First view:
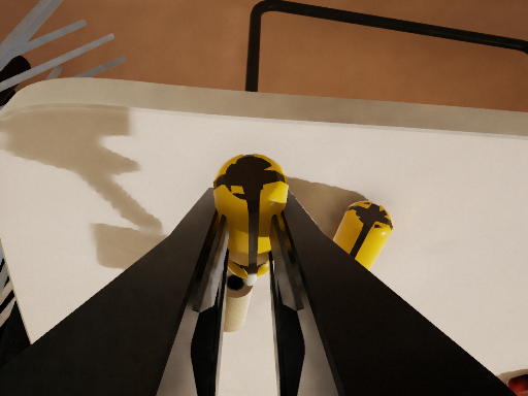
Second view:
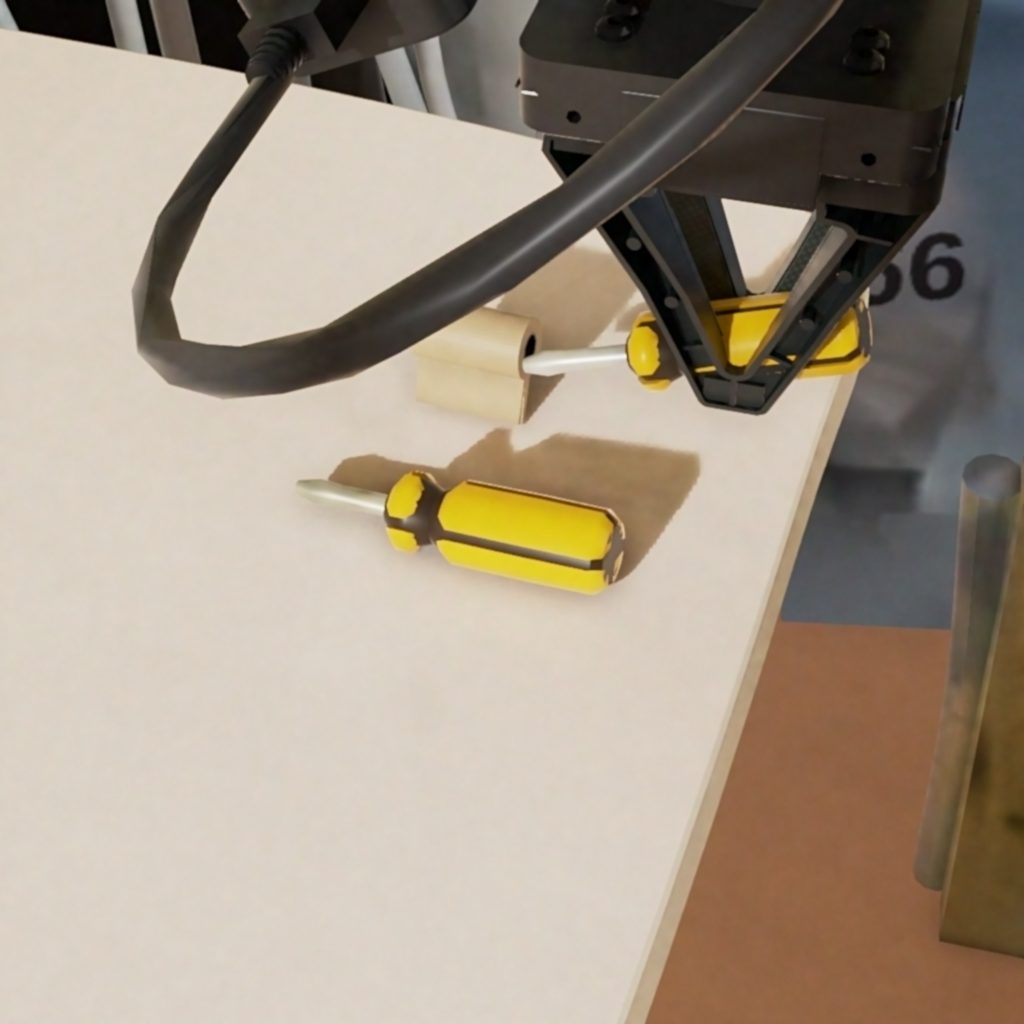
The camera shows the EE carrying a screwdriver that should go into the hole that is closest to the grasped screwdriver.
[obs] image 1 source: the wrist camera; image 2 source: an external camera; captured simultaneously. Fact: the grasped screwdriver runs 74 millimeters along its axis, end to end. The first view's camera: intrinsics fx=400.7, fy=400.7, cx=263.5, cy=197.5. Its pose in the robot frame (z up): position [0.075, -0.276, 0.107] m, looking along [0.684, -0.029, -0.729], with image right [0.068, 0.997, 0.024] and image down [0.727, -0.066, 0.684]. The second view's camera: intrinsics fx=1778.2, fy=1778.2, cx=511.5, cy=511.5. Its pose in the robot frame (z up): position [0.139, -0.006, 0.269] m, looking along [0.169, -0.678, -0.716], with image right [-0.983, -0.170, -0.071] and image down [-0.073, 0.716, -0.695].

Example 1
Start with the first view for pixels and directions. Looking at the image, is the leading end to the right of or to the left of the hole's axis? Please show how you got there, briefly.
Leading end at [249, 281], hole at [235, 282]
Gap along the axis ≈ 1.2 mm
Pushed straight in, it lands at [249, 283]
Its miss has a component of 14.2 px right
Scale that way ≈ 2.59 px/mm
Offset = 14.2 / 2.59 = 5.5 mm
Final answer: Right
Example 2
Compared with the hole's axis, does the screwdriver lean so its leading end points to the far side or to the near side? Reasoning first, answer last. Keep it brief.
Leading end at [249, 281]
50 mm back along its center line: [249, 224]
If it were straight, that would be at [271, 184]
The difference has a component of 36.6 px to the near side
At about 2.38 px/mm, that's 36.6 / 2.38 = 15.4 mm
Its tail end leans asin(15.4 / 50) = 18° that way, so its leading end points to the far side
Final answer: Far side
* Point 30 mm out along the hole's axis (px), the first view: [244, 230]
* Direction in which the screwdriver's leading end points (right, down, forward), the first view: [-0.03, 0.50, 0.87]
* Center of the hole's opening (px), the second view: [530, 349]
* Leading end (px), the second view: [525, 365]
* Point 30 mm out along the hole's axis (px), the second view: [661, 377]
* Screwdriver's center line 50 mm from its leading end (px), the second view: [748, 339]
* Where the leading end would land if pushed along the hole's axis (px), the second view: [520, 364]
